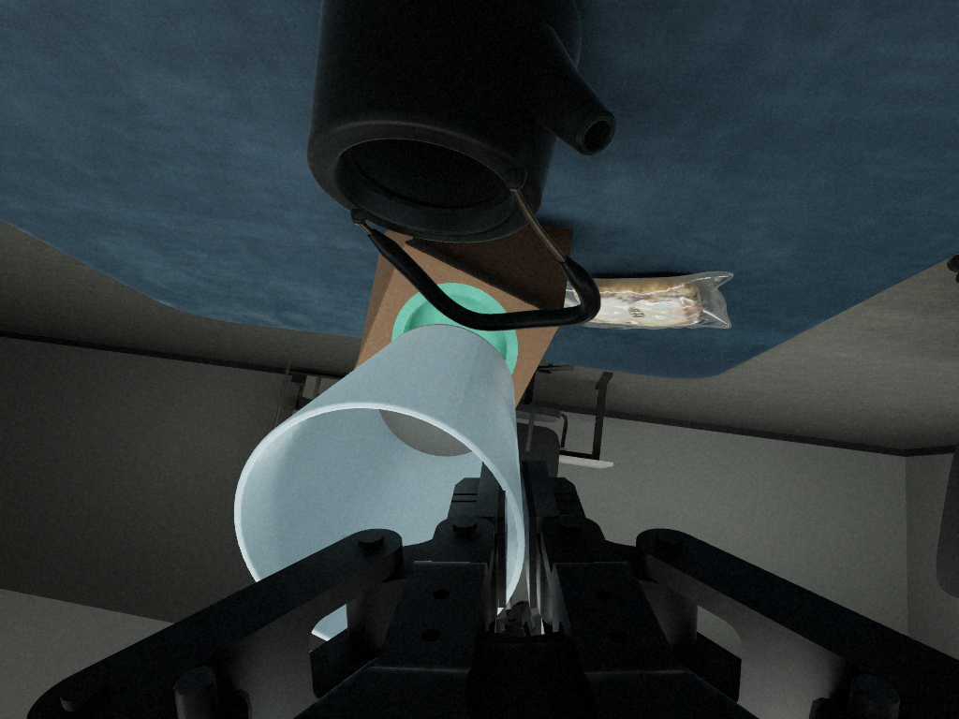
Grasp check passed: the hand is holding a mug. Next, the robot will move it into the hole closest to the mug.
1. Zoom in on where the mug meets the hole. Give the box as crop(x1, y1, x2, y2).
crop(180, 160, 600, 580)
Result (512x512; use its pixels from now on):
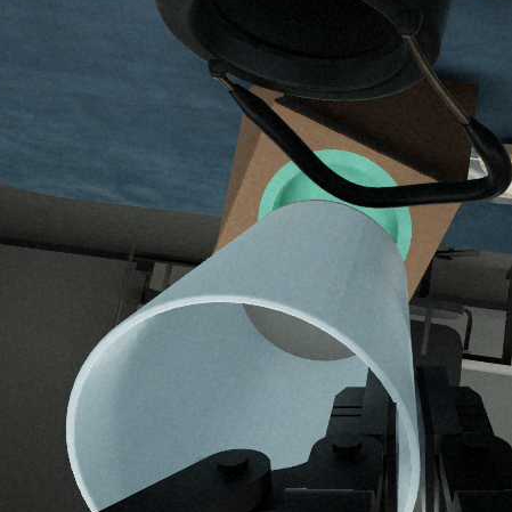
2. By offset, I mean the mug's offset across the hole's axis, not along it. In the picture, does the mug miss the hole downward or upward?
It misses upward in the picture.
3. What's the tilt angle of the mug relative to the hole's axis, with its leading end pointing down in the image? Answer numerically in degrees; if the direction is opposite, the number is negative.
-0.5
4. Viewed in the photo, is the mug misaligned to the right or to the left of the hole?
Right
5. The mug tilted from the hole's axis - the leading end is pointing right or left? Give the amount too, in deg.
Left, 3.4 degrees
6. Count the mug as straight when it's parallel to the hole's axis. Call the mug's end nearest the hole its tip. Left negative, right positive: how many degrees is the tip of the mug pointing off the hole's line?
-3.4°
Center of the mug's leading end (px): [320, 283]
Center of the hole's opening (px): [333, 227]
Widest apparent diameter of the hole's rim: 130 px
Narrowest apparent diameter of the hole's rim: 121 px
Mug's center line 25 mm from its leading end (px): [307, 311]
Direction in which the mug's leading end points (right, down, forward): [0.10, -0.30, 0.95]
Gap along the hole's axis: 93.2 mm
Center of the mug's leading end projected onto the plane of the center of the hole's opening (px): [362, 218]
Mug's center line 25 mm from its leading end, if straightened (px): [303, 310]
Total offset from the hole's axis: 15.7 mm
